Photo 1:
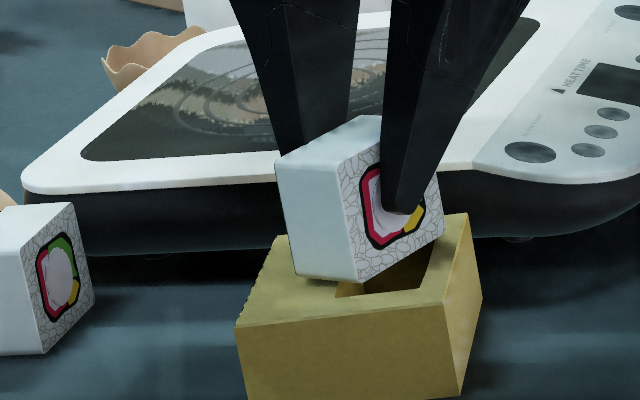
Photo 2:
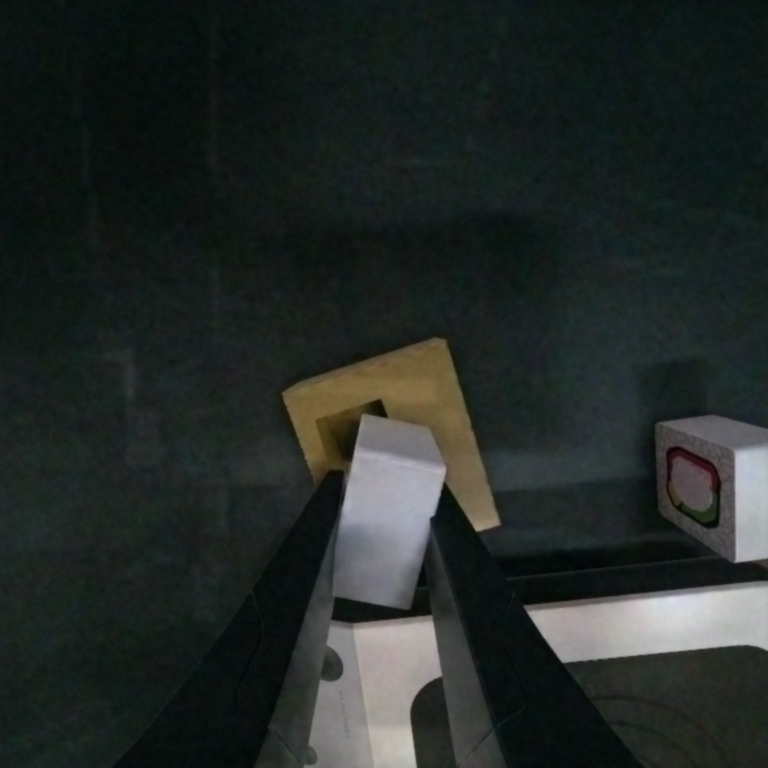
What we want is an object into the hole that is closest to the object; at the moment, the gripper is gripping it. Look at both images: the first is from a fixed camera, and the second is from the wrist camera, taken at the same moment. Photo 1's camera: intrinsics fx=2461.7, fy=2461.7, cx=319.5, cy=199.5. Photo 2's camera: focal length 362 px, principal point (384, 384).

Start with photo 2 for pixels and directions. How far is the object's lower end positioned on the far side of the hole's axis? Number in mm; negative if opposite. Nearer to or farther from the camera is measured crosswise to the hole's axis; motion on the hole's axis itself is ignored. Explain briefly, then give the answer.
Photo 2: leading end at (383, 475), hole at (367, 465)
Photo 1: leading end at (372, 255), hole at (386, 264)
Let g be the gap along the axis, d the offset away from photo 2's camera, and s the offset to the right in photo 2
s ≈ 5.0 mm
In photo 2 it looks 2.3 mm out along the axis: 0.37 g + 0.93 d - 0.06 s = 2.3
In photo 1 it looks 2.9 mm out along the axis: 0.94 g + 0.29 d + 0.19 s = 2.9
Solving: g = 1.4 mm, d = 2.2 mm
So: 2.2
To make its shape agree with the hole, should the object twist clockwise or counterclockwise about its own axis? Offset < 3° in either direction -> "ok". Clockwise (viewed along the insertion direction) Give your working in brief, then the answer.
Across its leading end, its midline runs from (350, 468) to (415, 482)
Matched to the hole, that would run from (351, 485) to (414, 465)
So it's rolled about 30° clockwise
So: Counterclockwise
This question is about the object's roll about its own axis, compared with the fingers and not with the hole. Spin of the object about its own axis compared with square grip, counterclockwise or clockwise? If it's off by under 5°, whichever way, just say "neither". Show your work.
Across its leading end, its midline runs from (350, 468) to (415, 482)
Square in the fingers, that would run from (349, 475) to (416, 475)
So it's rolled about 12° clockwise
So: Clockwise
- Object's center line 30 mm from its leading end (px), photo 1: (350, 141)
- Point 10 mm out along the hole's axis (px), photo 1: (379, 227)
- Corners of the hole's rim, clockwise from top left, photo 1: (353, 243), (437, 232), (421, 288), (332, 298)
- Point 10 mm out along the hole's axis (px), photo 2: (365, 479)
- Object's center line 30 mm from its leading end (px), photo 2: (383, 532)
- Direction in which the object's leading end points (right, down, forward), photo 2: [-0.01, -0.17, 0.99]
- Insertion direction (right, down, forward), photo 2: [0.00, -0.16, 0.99]
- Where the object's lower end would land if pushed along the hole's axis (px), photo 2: (383, 473)
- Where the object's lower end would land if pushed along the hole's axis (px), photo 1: (373, 260)
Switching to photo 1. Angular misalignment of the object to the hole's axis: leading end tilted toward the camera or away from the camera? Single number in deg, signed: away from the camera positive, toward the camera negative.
-1
